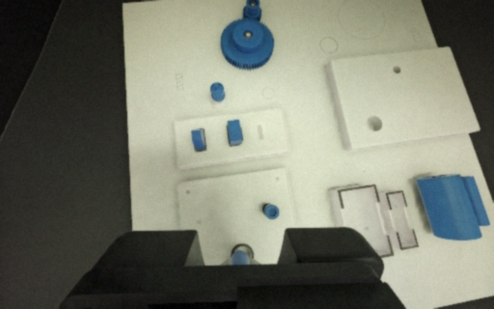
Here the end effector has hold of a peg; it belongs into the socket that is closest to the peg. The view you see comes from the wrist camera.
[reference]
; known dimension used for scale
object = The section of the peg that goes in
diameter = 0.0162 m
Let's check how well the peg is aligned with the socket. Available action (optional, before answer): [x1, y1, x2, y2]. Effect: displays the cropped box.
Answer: [200, 209, 300, 309]
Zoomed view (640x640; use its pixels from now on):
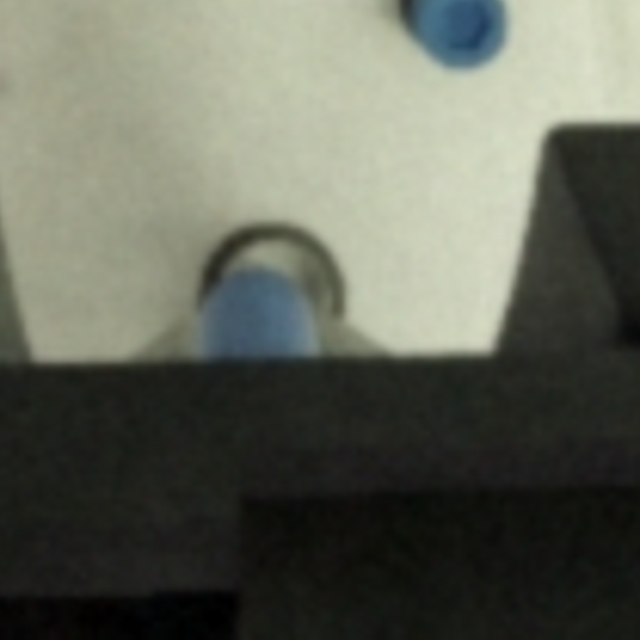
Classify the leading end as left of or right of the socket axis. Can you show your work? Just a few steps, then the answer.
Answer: Leading end at [255, 327], socket at [272, 301]
Gap along the axis ≈ 11.0 mm
Pushed straight in, it lands at [254, 300]
Its miss has a component of 17.8 px left
Scale that way ≈ 6.79 px/mm
Offset = 17.8 / 6.79 = 2.6 mm
So: Left
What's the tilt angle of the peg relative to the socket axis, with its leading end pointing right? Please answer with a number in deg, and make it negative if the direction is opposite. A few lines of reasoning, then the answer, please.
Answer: Leading end at [255, 327]
10 mm back along its center line: [255, 355]
If it were straight, that would be at [256, 355]
The difference has a component of 1.0 px left
At about 7.67 px/mm, that's 1.0 / 7.67 = 0.1 mm
Its tail end leans asin(0.1 / 10) = 1° that way, so its leading end points right
So: +1
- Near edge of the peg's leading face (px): [252, 265]
